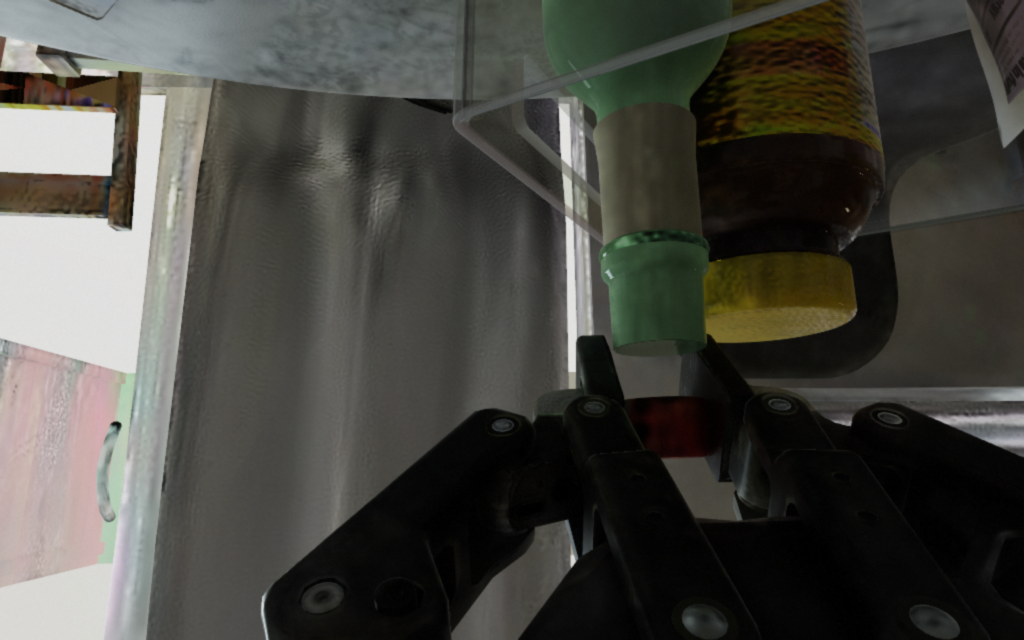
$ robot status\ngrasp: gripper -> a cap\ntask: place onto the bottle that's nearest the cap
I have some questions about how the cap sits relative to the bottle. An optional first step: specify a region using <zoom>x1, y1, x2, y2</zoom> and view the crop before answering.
<zoom>520, 280, 730, 490</zoom>
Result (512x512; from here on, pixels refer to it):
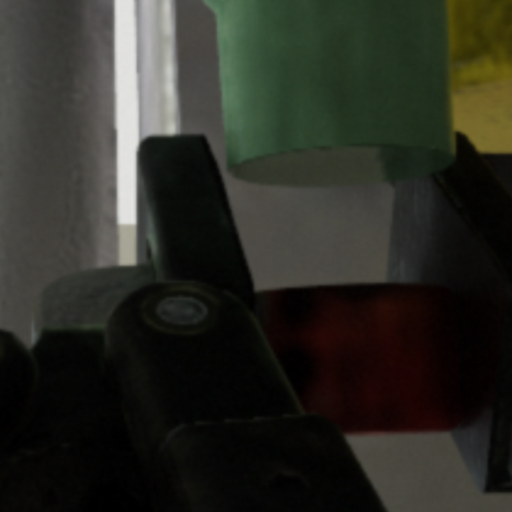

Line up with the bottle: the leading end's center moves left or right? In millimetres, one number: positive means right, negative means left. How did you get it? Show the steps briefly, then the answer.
Leading end at (326, 297), bottle at (340, 168)
Gap along the axis ≈ 11.9 mm
Pushed straight on, it lands at (319, 178)
Its miss has a component of 21.2 px left
Scale that way ≈ 10.4 px/mm
Offset = 21.2 / 10.4 = 2.0 mm
Final answer: 2.0

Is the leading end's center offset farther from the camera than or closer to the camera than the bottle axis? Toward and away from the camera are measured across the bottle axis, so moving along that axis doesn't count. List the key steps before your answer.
Leading end at (326, 297), bottle at (340, 168)
Gap along the axis ≈ 11.9 mm
Pushed straight on, it lands at (319, 178)
Its miss has a component of 8.7 px farther from the camera
Scale that way ≈ 1.78 px/mm
Offset = 8.7 / 1.78 = 4.9 mm
Final answer: farther

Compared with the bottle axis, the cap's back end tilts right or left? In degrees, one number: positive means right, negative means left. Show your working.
Leading end at (326, 297)
10 mm back along its center line: (335, 400)
If it were straight, that would be at (333, 400)
The difference has a component of 2.1 px right
At about 10.57 px/mm, that's 2.1 / 10.57 = 0.2 mm
Its back end leans asin(0.2 / 10) = 1° that way, so its leading end points left
Final answer: 1
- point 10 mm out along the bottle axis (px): (346, 271)
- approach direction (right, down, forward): [-0.01, -0.97, 0.23]
